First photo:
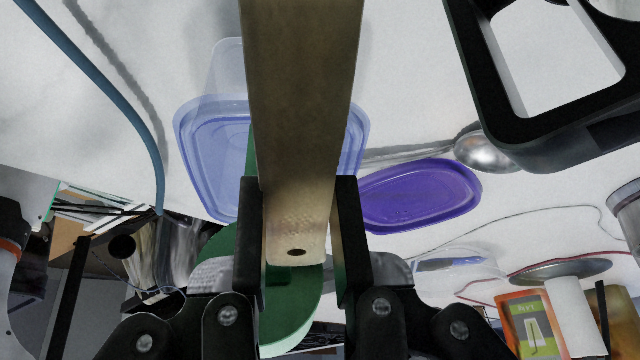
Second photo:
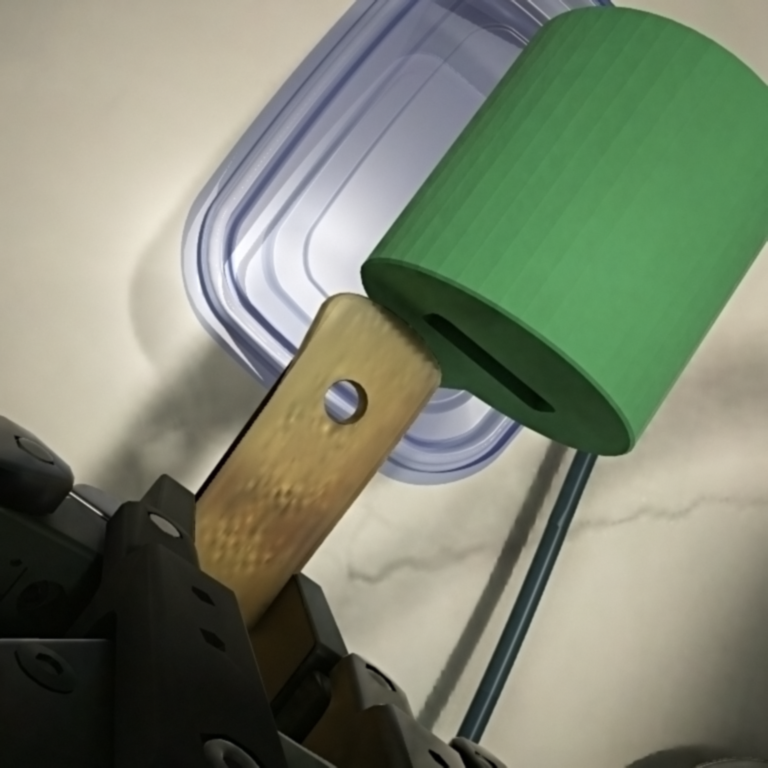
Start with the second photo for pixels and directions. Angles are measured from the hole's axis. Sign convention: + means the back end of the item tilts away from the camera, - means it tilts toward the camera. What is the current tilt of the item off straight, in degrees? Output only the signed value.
+3
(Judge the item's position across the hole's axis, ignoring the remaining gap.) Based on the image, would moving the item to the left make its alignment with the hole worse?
Yes
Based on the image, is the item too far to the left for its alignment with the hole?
Yes
